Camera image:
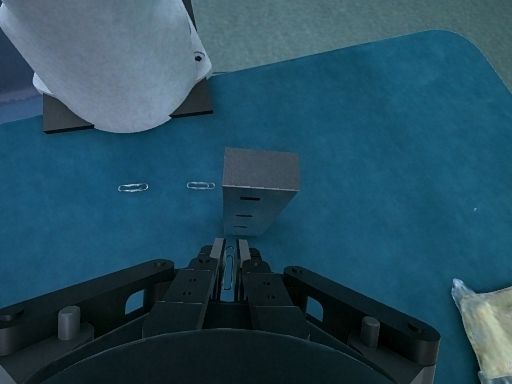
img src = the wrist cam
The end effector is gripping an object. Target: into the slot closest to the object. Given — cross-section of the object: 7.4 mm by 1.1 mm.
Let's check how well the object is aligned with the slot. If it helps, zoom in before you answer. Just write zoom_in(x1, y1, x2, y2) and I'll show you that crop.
zoom_in(190, 200, 300, 310)
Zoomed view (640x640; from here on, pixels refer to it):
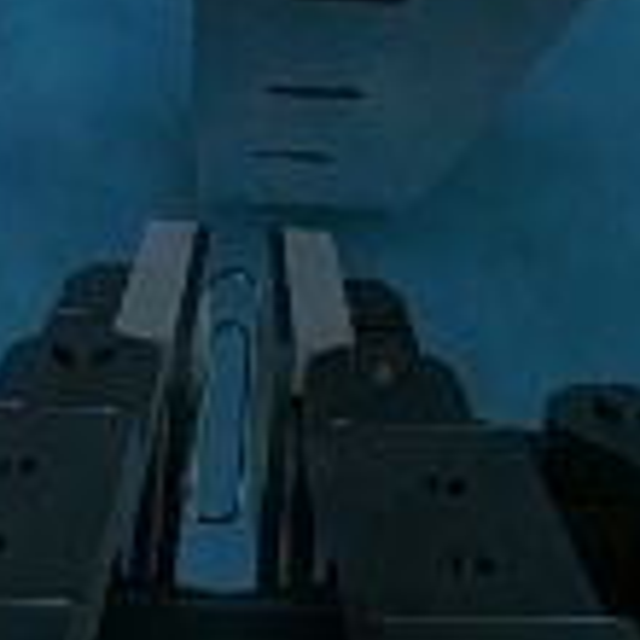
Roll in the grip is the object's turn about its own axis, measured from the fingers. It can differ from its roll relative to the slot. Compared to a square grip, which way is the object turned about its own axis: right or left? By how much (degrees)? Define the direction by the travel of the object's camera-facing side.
Unclear from this view: somewhere between 3° left and 39° right. I'd look again from closer, or from another side.
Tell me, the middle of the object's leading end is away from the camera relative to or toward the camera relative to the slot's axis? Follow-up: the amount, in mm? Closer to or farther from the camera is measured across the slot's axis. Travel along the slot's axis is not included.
Hard to tell from this view: somewhere between 8 mm toward and 5 mm away. I'd look again from closer, or from another side.
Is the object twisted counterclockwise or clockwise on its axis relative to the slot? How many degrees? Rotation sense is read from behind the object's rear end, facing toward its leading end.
Unclear from this view: somewhere between 41° clockwise and 0°. A closer look or another angle would help.
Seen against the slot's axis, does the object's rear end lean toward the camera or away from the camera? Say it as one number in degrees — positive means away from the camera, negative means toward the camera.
-15
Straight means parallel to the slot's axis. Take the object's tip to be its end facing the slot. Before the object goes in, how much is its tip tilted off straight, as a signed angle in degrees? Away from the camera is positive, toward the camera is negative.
+15°
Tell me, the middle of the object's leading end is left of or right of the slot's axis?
Left
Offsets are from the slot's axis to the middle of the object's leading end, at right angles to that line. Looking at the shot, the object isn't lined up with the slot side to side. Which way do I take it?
Right
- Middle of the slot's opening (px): (315, 92)
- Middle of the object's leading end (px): (235, 268)
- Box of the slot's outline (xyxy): [265, 84, 367, 100]
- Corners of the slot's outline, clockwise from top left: (266, 84), (367, 90), (363, 100), (265, 94)
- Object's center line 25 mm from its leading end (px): (219, 498)
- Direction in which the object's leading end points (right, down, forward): [0.01, -0.84, 0.54]
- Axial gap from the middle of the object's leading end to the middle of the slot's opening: 21 mm
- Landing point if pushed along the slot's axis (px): (246, 88)
